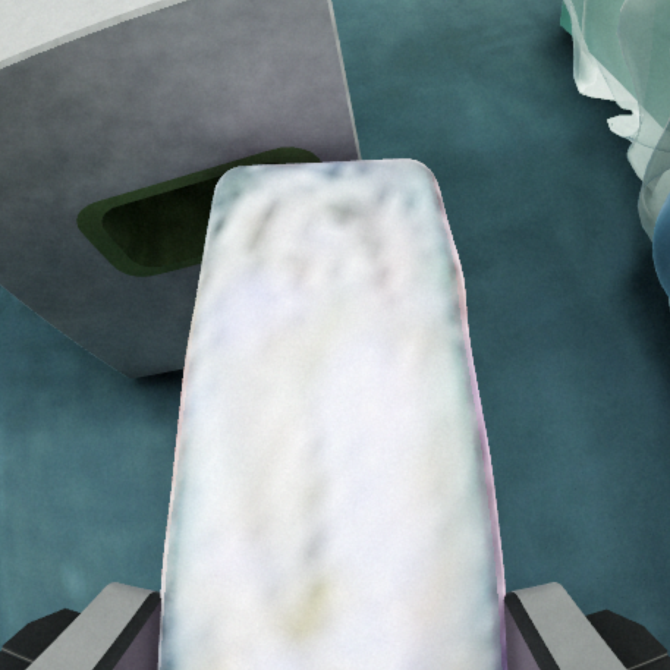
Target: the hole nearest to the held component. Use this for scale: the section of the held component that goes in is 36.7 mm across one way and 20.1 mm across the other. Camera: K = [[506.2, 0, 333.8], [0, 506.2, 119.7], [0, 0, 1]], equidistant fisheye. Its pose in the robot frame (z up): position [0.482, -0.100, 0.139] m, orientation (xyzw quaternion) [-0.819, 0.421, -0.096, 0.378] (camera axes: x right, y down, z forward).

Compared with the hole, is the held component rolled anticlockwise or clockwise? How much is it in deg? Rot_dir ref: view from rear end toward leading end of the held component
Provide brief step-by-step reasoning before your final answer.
Across its leading end, its midline runs from [235, 190] to [422, 183]
Matched to the hole, that would run from [238, 197] to [422, 176]
So it's rolled about 7° clockwise
Final answer: 7° clockwise
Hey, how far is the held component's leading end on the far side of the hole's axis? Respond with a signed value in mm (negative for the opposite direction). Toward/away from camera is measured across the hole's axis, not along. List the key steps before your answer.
Leading end at [328, 188], hole at [207, 220]
Gap along the axis ≈ 5.4 mm
Pushed straight in, it lands at [320, 165]
Its miss has a component of 33.0 px nearer to the camera
Scale that way ≈ 3.57 px/mm
Offset = 33.0 / 3.57 = 9.2 mm
Final answer: -9.2
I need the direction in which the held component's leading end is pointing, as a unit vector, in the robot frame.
[0.76, 0.65, -0.02]
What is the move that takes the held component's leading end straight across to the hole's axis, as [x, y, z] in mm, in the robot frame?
[-18.8, 13.7, -6.0]
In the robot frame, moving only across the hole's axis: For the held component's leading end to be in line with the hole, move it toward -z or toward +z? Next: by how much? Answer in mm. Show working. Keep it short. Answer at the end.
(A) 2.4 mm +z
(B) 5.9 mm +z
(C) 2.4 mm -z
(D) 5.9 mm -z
Move to the right ≈ -22.1 mm, along [0.80, -0.58, -0.15]
Move further from the camera ≈ 9.3 mm, along [-0.12, 0.09, -0.99]
z: -22.1 × -0.15 + 9.3 × -0.99 = -5.9 mm
Final answer: D
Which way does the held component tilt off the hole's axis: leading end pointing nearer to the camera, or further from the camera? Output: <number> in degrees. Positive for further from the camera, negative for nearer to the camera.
-1
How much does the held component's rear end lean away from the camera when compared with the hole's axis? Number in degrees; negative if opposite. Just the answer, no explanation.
1
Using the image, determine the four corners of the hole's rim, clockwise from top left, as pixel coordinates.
[90, 213], [291, 155], [314, 224], [141, 271]
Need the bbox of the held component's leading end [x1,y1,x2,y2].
[230, 151, 422, 218]
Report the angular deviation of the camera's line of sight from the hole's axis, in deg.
52
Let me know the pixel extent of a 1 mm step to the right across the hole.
5.3
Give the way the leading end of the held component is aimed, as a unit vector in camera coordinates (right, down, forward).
[-0.02, -0.69, 0.72]
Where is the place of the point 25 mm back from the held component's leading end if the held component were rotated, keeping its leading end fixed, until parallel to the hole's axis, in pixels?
[371, 320]
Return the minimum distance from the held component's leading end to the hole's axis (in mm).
24.0
